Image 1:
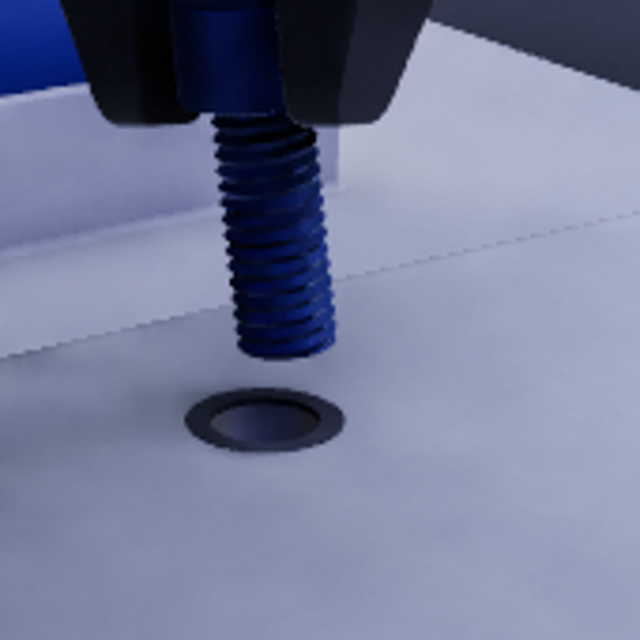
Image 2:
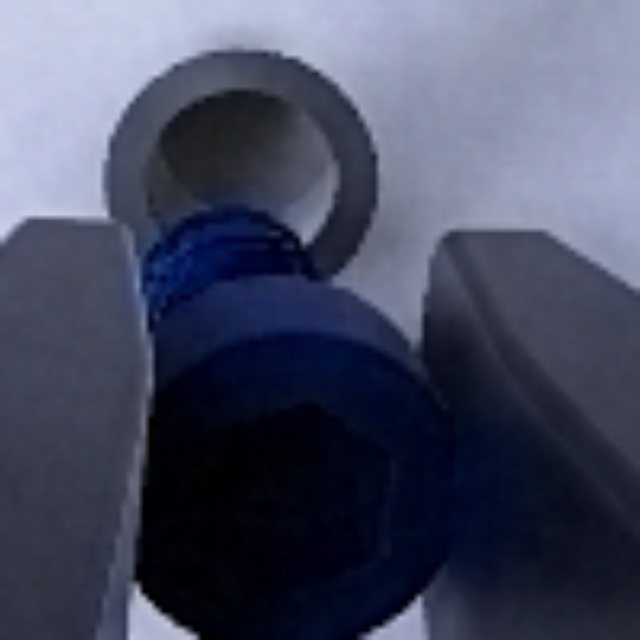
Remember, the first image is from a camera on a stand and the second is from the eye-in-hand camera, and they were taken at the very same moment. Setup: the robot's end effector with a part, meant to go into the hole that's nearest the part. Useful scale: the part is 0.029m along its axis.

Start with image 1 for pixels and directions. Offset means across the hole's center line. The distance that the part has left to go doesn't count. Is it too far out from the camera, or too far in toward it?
Too far out from the camera, 3.3 mm.

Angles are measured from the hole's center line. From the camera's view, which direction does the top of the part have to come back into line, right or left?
Right

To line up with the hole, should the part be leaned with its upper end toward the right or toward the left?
Its upper end should be leaned toward the right.

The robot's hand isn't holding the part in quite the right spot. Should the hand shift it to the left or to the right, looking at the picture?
It should shift it to the left.

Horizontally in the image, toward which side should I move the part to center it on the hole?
The left.
